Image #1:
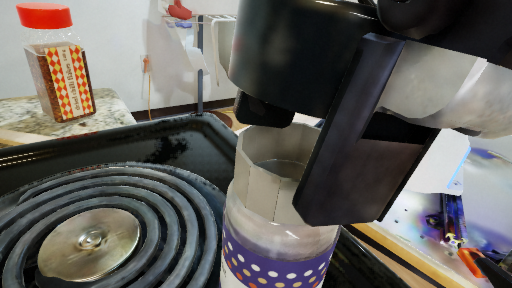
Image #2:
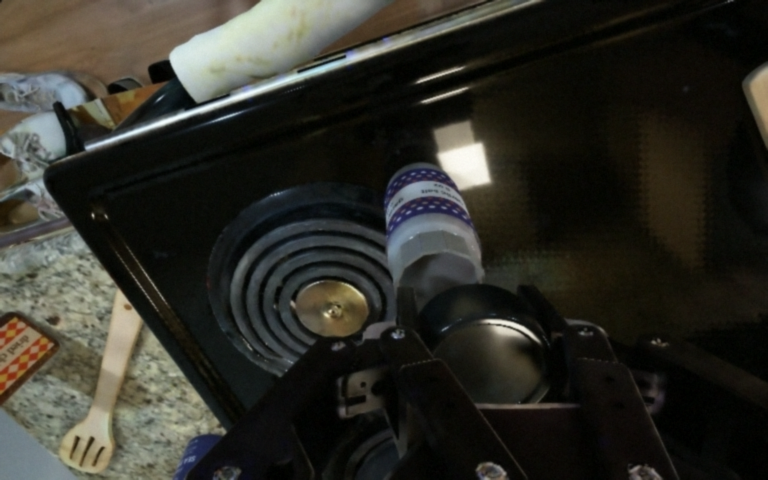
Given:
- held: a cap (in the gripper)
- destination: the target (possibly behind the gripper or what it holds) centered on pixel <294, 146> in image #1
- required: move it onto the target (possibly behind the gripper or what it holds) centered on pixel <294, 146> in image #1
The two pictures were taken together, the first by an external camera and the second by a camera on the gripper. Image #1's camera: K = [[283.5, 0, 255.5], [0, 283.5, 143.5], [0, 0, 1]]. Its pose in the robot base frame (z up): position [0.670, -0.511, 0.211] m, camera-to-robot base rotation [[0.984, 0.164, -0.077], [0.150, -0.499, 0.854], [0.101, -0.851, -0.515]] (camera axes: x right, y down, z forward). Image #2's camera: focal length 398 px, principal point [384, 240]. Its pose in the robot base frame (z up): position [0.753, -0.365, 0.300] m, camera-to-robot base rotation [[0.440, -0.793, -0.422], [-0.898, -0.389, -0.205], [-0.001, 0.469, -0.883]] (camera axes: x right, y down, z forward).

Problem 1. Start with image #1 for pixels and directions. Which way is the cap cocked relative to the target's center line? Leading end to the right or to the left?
left
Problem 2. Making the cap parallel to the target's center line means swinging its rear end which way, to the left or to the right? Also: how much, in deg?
5 deg left
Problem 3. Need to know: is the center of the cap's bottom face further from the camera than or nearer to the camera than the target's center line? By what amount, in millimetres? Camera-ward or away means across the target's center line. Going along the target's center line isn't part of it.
10.3 mm nearer
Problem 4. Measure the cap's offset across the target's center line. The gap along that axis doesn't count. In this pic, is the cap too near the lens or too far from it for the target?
Too near
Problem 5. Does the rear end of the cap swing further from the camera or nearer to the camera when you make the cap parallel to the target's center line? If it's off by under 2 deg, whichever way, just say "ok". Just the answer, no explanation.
nearer
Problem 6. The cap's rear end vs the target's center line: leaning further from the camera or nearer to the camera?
further
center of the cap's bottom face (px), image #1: [311, 91]
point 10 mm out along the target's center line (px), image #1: [299, 120]
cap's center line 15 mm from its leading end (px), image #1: [329, 31]
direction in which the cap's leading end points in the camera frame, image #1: [-0.19, 0.86, 0.47]
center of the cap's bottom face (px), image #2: [472, 334]
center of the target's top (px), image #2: [439, 289]
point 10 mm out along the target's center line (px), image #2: [443, 303]
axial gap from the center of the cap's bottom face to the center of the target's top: 23.4 mm
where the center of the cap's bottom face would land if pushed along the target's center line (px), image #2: [462, 297]
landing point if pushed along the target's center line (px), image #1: [295, 164]
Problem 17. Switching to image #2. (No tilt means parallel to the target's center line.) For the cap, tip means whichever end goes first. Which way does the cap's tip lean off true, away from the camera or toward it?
Away
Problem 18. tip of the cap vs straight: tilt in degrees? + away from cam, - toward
+6°
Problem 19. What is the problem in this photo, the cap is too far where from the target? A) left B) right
B
